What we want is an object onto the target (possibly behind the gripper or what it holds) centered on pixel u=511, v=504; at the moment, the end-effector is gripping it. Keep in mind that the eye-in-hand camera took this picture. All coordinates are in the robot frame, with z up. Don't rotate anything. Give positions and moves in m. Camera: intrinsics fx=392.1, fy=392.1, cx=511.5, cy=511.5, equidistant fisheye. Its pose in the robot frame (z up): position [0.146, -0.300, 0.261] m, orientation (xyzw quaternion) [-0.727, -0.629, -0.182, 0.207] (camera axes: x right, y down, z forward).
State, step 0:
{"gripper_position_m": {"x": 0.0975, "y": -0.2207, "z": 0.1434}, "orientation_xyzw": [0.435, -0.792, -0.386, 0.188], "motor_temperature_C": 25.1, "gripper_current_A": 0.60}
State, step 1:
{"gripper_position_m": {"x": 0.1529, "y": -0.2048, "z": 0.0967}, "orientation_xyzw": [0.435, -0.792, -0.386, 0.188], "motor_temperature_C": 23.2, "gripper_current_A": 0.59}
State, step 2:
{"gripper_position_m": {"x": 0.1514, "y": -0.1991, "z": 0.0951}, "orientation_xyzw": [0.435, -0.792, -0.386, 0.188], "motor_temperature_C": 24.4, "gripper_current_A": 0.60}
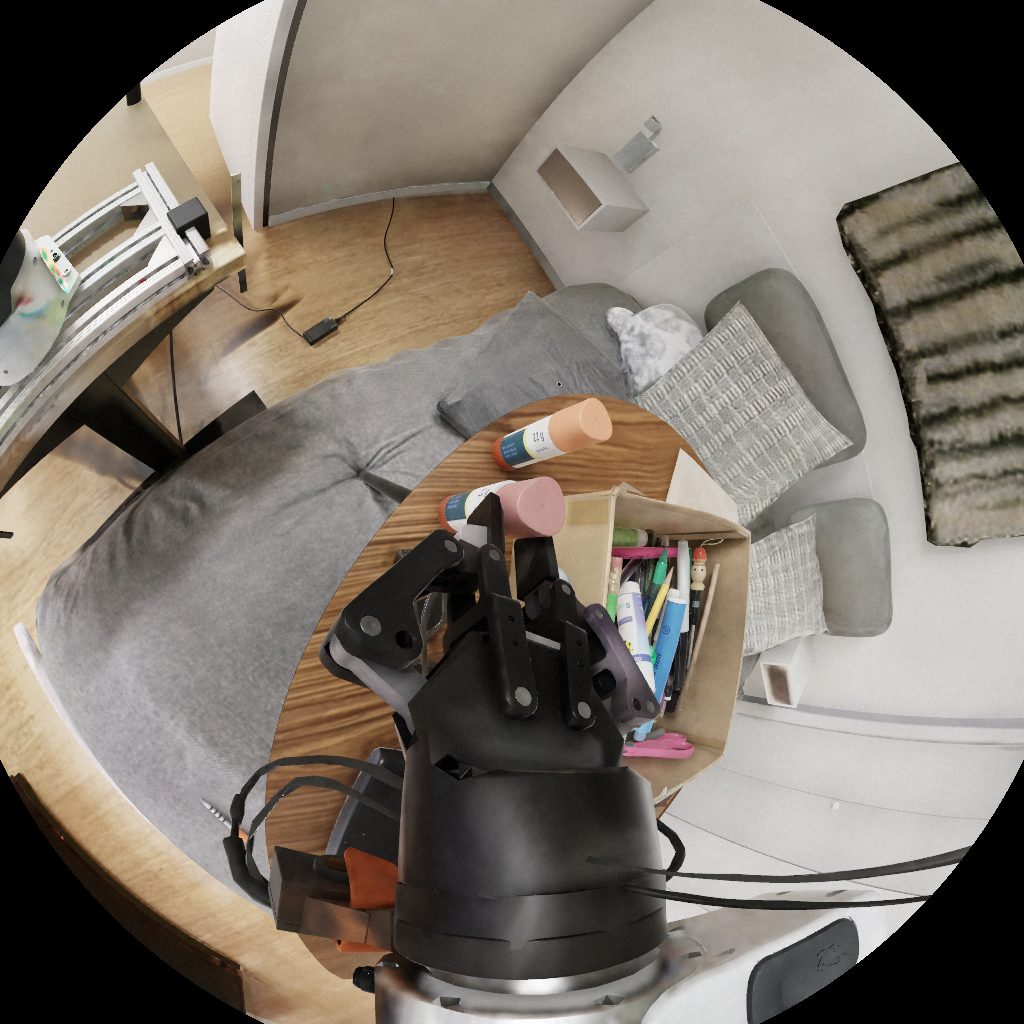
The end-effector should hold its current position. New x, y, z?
{"x": 0.1514, "y": -0.1991, "z": 0.0951}
